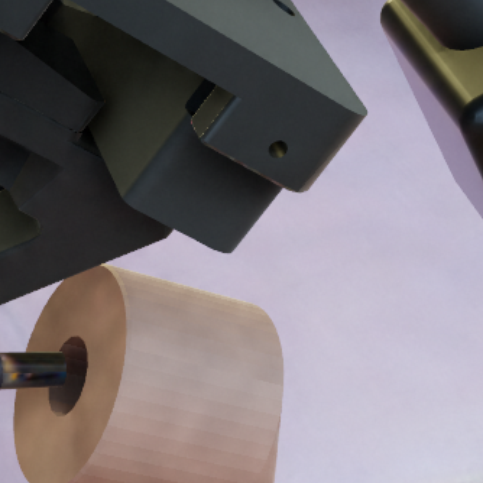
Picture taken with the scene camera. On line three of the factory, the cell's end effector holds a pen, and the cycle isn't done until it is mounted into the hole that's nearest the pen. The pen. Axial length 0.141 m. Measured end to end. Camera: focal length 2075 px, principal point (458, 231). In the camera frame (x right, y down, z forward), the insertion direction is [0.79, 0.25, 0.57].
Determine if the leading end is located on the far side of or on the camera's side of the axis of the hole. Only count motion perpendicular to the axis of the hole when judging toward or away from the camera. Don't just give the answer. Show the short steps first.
Leading end at (61, 369), hole at (67, 376)
Gap along the axis ≈ 2.5 mm
Pushed straight in, it lands at (76, 372)
Its miss has a component of 7.0 px towards the camera
Scale that way ≈ 2.72 px/mm
Offset = 7.0 / 2.72 = 2.6 mm
So: Camera's side
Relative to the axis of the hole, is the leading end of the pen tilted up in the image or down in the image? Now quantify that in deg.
Up, 13°
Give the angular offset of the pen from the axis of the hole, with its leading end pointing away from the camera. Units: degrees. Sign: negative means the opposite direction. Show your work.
If it were straight, the pen would be seen about 65° from end-on
It's seen about 74° from end-on
Its back end leans 74 - 65 = 9° away from the camera, so its leading end points towards the camera
So: -9
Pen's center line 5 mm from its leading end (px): (30, 369)
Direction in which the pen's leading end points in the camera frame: [0.89, 0.02, 0.45]
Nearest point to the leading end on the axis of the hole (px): (53, 372)
